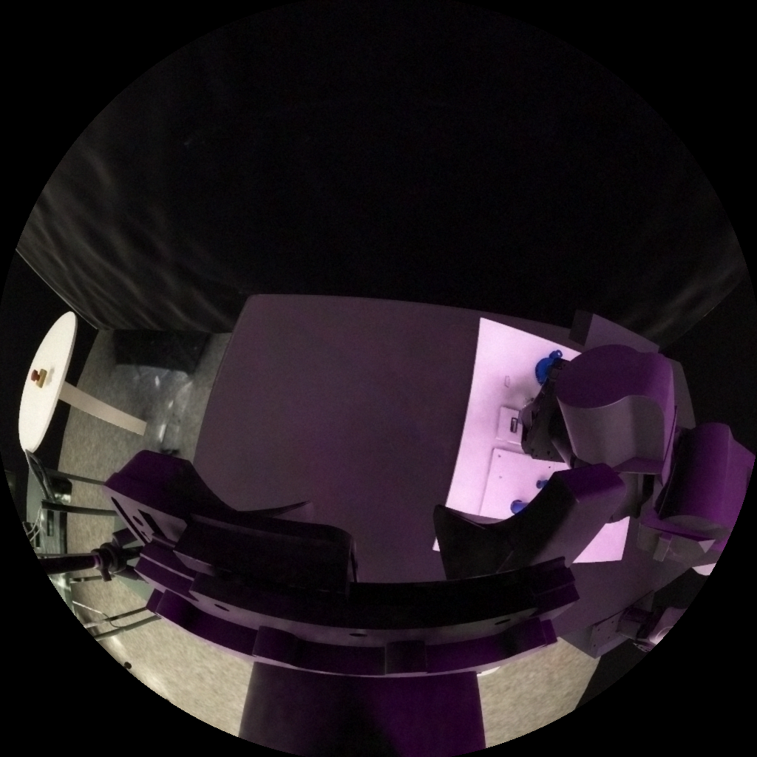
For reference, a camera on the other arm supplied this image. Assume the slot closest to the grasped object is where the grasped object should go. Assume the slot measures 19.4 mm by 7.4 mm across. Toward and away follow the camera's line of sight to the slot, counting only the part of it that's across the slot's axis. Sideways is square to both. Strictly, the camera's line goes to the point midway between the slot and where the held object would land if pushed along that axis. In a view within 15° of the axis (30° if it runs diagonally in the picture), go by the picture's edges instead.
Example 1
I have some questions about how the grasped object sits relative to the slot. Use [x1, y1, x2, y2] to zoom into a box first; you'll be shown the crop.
[480, 360, 580, 460]
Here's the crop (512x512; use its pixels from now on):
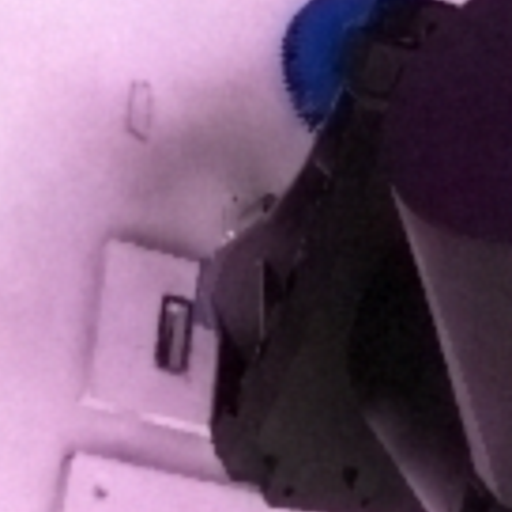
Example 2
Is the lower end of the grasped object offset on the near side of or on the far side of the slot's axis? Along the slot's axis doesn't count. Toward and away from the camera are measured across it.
near side
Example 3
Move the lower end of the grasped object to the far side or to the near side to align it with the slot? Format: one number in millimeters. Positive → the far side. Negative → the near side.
7.1
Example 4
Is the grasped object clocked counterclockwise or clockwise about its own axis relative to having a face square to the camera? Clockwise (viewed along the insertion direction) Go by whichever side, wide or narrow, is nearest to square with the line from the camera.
clockwise
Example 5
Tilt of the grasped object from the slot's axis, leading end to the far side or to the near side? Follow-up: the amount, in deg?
Unclear from this view: somewhere between 5° to the near side and 23° to the far side. A closer look or another angle would help.
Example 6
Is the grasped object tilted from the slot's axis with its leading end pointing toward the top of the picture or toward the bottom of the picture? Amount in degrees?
Can't tell exactly from this view: somewhere between 30° up and 2° up. A closer look or another angle would help.
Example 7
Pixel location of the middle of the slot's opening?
(174, 334)
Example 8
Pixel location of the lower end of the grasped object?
(205, 293)
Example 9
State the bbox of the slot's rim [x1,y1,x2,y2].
[159, 300, 188, 368]
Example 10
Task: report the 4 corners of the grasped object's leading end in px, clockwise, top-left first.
(200, 257), (219, 261), (210, 329), (190, 325)
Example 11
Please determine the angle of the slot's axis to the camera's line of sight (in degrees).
31°
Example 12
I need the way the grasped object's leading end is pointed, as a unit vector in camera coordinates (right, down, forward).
[0.06, 0.18, 0.98]
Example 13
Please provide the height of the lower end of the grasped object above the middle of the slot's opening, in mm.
36.2 mm
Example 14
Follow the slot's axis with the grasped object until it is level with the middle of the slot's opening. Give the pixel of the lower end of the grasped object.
(147, 327)
